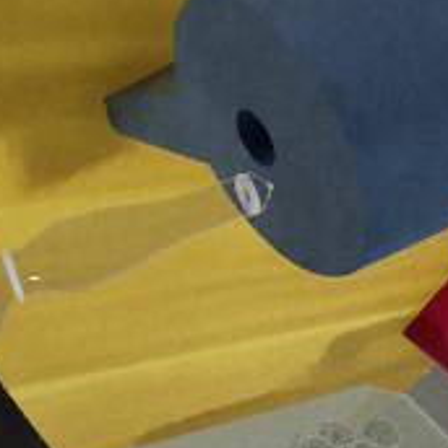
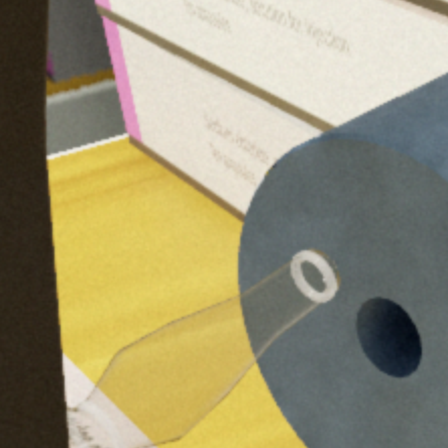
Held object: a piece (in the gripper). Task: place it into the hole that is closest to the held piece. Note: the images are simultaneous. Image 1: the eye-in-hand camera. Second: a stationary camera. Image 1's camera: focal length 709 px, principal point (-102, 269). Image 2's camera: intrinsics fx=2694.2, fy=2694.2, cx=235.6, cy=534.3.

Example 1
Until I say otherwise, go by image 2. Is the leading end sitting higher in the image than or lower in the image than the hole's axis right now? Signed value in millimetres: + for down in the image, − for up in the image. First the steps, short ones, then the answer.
Leading end at (334, 261), hole at (388, 337)
Gap along the axis ≈ 3.4 mm
Pushed straight in, it lands at (358, 248)
Its miss has a component of 92.4 px up in the image
Scale that way ≈ 10.62 px/mm
Offset = 92.4 / 10.62 = 8.7 mm
Final answer: -8.7
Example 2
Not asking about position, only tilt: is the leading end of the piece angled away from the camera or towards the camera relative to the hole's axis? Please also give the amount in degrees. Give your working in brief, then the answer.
Leading end at (334, 261)
30 mm back along its center line: (110, 423)
If it were straight, that would be at (104, 383)
The difference has a component of 16.4 px away from the camera
At about 6.75 px/mm, that's 16.4 / 6.75 = 2.4 mm
Its back end leans asin(2.4 / 30) = 5° that way, so its leading end points towards the camera
Final answer: 5 deg towards
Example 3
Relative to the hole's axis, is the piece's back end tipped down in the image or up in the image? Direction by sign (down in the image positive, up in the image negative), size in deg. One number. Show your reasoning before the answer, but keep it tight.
Leading end at (334, 261)
30 mm back along its center line: (110, 423)
If it were straight, that would be at (104, 383)
The difference has a component of 37.4 px down in the image
At about 11.54 px/mm, that's 37.4 / 11.54 = 3.2 mm
Its back end leans asin(3.2 / 30) = 6° that way, so its leading end points up in the image
Final answer: +6
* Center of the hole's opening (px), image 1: (255, 138)
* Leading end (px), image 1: (273, 185)
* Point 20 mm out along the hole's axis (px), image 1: (110, 210)
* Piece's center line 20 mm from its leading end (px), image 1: (106, 243)
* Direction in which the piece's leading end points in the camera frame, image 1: [0.93, -0.33, -0.18]
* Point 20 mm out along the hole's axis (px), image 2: (244, 419)
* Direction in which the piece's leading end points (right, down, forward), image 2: [0.67, -0.52, 0.52]
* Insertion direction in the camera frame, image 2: [0.69, -0.41, 0.60]
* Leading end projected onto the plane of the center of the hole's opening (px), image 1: (300, 172)
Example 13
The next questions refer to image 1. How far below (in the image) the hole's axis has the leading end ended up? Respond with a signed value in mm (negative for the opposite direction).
+6.1
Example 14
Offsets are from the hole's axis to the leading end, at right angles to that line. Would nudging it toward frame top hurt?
No
